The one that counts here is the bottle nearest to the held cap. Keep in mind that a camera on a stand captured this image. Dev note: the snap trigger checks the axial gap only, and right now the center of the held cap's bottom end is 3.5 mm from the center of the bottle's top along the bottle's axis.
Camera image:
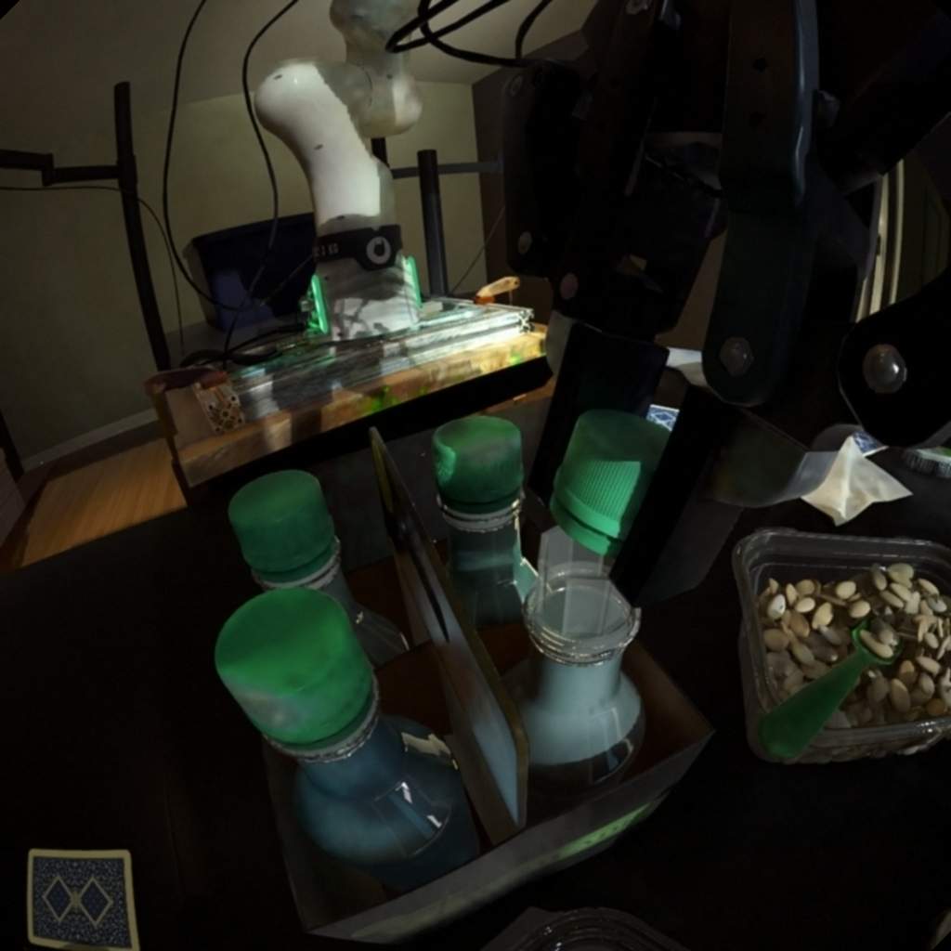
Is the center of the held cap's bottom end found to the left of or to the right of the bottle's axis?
right

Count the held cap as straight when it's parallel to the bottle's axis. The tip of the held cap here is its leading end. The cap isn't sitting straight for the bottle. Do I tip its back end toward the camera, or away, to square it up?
Toward

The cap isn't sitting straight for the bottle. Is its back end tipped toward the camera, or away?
Away

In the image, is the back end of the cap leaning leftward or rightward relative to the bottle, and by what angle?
Rightward, 15°

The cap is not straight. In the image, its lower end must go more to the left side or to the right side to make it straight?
right

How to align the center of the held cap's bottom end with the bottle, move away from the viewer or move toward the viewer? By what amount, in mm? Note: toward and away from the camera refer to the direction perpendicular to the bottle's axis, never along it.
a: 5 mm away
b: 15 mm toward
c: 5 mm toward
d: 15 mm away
c

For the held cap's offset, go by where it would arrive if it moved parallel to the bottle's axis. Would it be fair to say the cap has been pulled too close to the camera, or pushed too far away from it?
pushed

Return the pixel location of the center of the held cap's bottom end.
(609, 521)

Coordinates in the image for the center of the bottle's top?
(589, 549)

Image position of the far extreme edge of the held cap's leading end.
(609, 492)

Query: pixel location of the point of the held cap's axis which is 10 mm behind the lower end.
(627, 478)

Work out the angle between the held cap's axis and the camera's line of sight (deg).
61

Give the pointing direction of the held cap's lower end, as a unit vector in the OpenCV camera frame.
[-0.21, 0.85, 0.48]

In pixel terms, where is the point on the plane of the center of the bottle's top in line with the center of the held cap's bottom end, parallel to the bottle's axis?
(607, 535)
